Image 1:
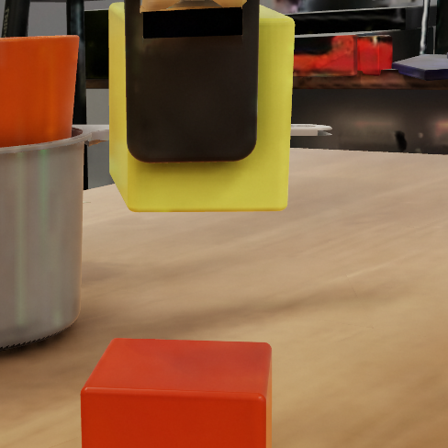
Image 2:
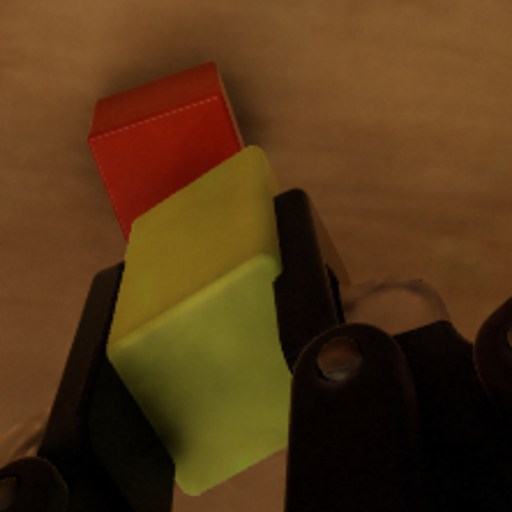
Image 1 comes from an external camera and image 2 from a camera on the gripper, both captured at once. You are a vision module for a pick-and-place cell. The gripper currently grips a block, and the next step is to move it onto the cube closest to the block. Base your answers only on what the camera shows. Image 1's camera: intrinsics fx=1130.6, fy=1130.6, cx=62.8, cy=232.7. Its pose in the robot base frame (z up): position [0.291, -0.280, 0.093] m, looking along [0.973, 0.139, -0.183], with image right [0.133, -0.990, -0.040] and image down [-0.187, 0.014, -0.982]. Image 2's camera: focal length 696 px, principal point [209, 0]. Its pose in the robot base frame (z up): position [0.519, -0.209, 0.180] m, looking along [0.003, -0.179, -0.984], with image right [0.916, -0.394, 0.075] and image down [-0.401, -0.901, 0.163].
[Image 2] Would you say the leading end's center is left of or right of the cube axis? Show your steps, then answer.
Leading end at [225, 242], cube at [176, 178]
Gap along the axis ≈ 30.8 mm
Pushed straight on, it lands at [212, 174]
Its miss has a component of 36.4 px right
Scale that way ≈ 4.35 px/mm
Offset = 36.4 / 4.35 = 8.4 mm
So: right
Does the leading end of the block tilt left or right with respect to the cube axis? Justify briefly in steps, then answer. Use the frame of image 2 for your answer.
Leading end at [225, 242]
30 mm back along its center line: [227, 362]
If it were straight, that would be at [246, 346]
The difference has a component of 20.3 px left
At about 6.89 px/mm, that's 20.3 / 6.89 = 2.9 mm
Its tail end leans asin(2.9 / 30) = 6° that way, so its leading end points right
So: right
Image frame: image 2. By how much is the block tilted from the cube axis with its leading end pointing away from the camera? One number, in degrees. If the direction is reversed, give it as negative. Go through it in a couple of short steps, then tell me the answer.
If it were straight, the block would be seen about 29° from end-on
It's seen about 33° from end-on
Its tail end leans 33 - 29 = 4° away from the camera, so its leading end points toward the camera
So: -4
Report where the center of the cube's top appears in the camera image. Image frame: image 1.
[180, 362]
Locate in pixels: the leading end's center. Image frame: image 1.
[192, 193]
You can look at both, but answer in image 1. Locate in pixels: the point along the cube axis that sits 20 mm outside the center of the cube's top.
[178, 258]
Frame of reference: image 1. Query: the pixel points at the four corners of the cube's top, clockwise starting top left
[110, 336], [271, 339], [265, 393], [78, 387]
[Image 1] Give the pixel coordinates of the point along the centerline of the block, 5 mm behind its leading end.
[193, 167]
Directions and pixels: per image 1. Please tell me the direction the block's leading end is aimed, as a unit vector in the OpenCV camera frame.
[0.01, 0.95, 0.30]
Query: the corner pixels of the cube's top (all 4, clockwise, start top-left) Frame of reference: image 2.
[83, 139], [221, 90], [266, 216], [133, 263]
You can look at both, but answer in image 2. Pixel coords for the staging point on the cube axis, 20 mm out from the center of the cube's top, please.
[179, 219]
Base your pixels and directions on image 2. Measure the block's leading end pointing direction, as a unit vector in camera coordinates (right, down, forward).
[0.01, -0.24, 0.97]
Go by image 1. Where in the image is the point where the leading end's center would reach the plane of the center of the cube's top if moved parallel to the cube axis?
[195, 350]
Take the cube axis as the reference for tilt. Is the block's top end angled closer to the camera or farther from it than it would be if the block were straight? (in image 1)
It's angled closer to the camera.
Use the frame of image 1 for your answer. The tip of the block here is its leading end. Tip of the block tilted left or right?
Left
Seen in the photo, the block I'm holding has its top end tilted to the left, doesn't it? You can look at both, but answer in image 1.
No
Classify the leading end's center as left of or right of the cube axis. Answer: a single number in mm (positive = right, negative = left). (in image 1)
2.9
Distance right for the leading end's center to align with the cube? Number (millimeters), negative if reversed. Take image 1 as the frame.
-2.9
